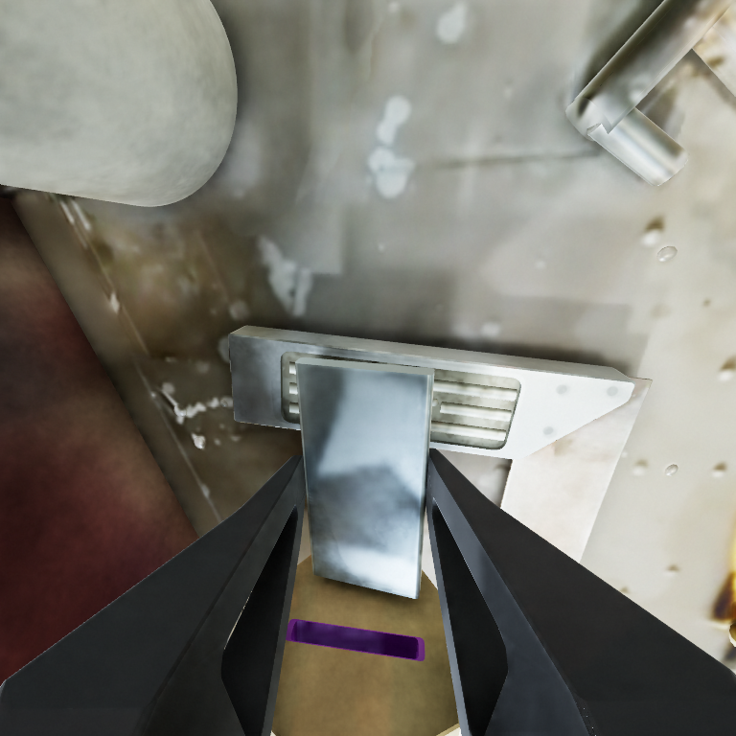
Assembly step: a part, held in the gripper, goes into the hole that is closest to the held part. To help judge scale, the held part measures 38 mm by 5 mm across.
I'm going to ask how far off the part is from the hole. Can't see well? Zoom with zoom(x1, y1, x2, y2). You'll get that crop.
zoom(180, 286, 630, 736)
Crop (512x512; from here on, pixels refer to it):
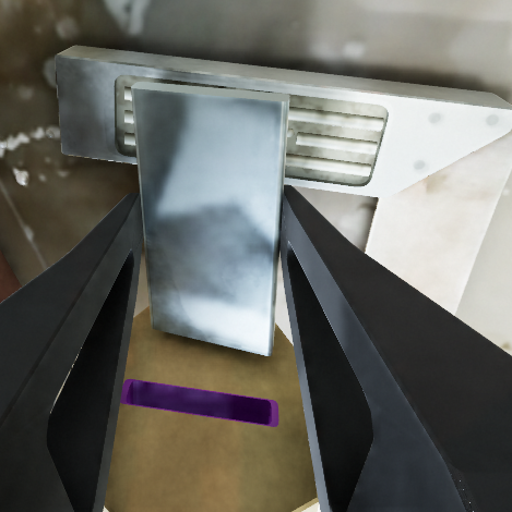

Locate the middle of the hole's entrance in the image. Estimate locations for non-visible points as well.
(198,401)

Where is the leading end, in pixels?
(210,334)

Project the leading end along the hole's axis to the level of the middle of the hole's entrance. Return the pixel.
(209,347)

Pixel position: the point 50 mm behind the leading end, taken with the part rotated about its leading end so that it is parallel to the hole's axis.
(220,192)

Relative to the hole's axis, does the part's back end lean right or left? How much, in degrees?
left, 3°

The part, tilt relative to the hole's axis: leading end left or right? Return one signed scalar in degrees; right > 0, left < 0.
3

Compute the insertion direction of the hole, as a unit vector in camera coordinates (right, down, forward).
[-0.05, 0.95, 0.32]

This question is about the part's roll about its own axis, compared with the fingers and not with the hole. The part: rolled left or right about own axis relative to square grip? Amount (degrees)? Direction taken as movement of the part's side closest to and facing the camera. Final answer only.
left, 15°

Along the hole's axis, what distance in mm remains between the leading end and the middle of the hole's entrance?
5 mm

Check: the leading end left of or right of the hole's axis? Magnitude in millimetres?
right, 2 mm

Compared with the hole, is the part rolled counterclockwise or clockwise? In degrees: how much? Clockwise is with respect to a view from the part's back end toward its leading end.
clockwise, 8°

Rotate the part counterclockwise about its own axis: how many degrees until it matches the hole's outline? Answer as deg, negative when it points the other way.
8

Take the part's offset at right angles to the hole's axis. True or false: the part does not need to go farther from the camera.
True

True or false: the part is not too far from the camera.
False

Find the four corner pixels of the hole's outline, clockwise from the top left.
(131,380), (271,400), (271,425), (124,402)

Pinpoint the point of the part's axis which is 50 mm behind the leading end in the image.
(209,197)
